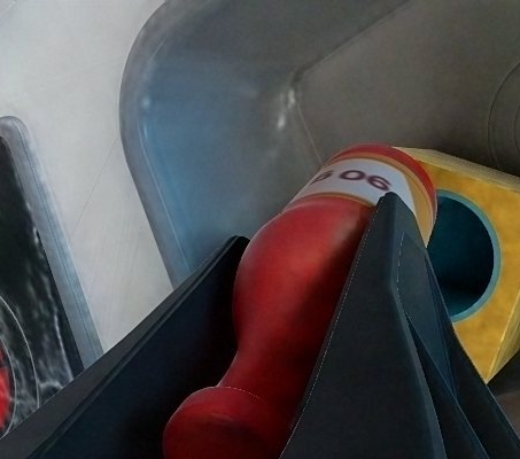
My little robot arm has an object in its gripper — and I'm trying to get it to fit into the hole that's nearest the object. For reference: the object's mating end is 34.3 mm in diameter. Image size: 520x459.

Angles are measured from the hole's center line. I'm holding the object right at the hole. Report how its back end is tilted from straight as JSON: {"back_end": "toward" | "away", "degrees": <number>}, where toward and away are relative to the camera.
{"back_end": "toward", "degrees": 9}

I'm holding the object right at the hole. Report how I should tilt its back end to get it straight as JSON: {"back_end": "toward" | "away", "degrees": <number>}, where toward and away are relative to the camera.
{"back_end": "away", "degrees": 9}

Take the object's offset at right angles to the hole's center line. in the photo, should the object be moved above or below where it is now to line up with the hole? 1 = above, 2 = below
2

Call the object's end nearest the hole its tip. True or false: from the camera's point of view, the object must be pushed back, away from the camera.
False

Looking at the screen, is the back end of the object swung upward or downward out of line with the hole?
downward

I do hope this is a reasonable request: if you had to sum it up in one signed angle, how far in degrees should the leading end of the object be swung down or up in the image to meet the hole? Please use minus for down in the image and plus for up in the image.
-20°

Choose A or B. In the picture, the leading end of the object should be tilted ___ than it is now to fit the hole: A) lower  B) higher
A
